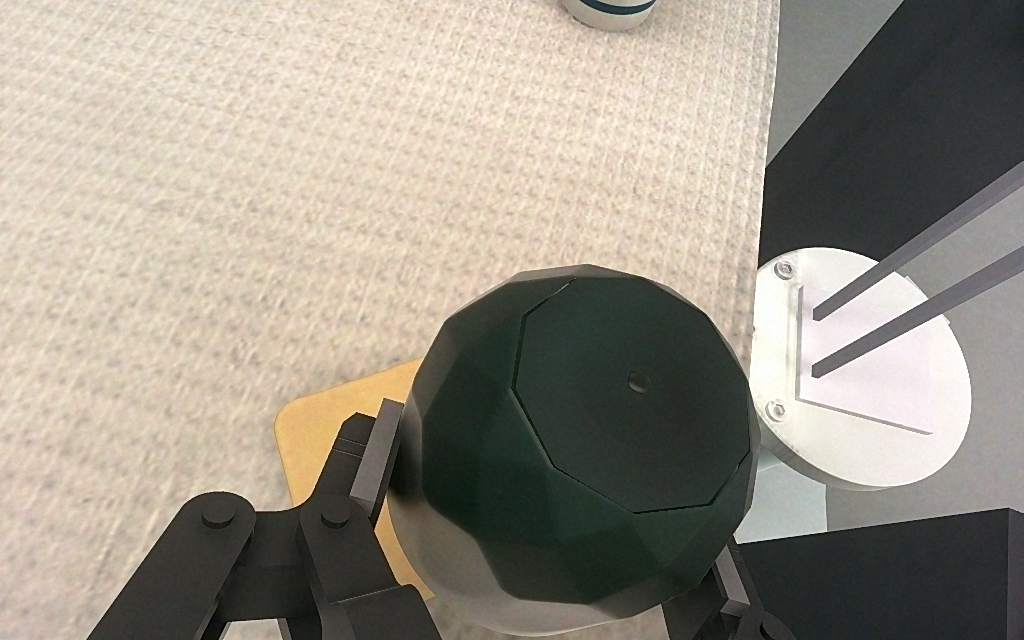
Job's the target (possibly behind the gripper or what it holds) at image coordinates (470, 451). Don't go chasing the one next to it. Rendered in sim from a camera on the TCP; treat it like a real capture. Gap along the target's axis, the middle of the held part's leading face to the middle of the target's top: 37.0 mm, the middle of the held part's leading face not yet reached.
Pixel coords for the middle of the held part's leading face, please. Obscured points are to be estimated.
(529, 476)

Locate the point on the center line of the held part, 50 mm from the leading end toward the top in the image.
(601, 412)

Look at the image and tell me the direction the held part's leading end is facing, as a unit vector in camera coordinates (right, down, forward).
[-0.26, 0.47, 0.84]

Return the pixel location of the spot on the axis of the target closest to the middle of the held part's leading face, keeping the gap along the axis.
(480, 425)

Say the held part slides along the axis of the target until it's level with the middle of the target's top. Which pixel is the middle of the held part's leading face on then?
(511, 495)

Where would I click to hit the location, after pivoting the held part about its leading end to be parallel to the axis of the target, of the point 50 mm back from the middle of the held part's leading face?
(571, 435)

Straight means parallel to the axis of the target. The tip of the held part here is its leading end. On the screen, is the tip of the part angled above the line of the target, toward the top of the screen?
No

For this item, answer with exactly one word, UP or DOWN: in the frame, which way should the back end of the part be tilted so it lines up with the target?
DOWN

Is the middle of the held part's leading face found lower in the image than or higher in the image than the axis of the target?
Lower

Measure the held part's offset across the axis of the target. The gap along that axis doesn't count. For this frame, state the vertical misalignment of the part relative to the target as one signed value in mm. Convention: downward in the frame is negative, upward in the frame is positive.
-13.6 mm

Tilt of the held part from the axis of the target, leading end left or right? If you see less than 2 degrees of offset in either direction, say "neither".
Left

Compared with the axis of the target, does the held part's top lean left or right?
Right
